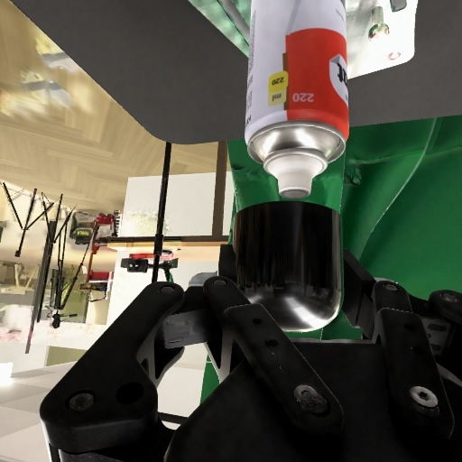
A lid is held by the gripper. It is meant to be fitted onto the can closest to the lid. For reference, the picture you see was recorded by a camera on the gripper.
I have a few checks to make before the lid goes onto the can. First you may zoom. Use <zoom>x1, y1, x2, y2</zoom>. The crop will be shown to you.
<zoom>200, 140, 370, 310</zoom>
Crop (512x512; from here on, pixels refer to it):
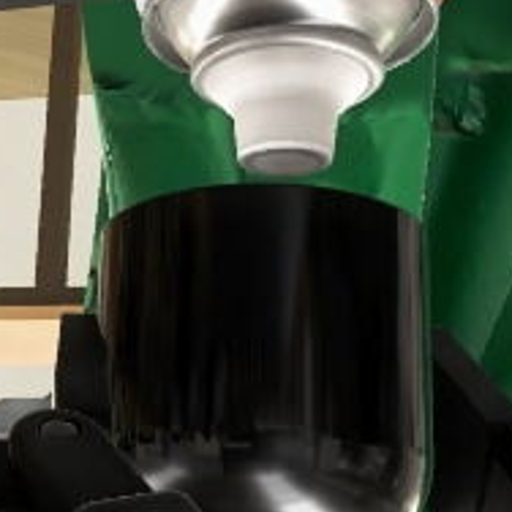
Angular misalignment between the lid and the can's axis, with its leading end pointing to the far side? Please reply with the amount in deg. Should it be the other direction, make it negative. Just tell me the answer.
5
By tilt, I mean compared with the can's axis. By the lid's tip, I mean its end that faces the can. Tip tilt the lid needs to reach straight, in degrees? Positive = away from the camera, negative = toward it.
-5°
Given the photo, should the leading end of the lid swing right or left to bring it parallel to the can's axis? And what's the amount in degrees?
0°
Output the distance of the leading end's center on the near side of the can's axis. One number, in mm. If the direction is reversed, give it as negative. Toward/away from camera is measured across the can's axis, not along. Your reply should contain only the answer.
-3.5
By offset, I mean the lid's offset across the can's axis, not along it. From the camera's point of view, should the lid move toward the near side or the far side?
Toward the near side.
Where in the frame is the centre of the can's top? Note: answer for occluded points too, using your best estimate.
(284, 163)
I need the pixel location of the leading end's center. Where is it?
(259, 245)
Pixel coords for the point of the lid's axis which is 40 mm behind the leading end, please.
(257, 487)
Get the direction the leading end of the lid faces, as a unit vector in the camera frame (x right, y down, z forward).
[0.06, -0.95, 0.31]
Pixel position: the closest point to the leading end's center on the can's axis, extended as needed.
(283, 240)
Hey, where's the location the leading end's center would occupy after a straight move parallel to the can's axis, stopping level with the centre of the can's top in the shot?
(261, 170)
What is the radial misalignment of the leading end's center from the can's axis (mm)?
5.2 mm
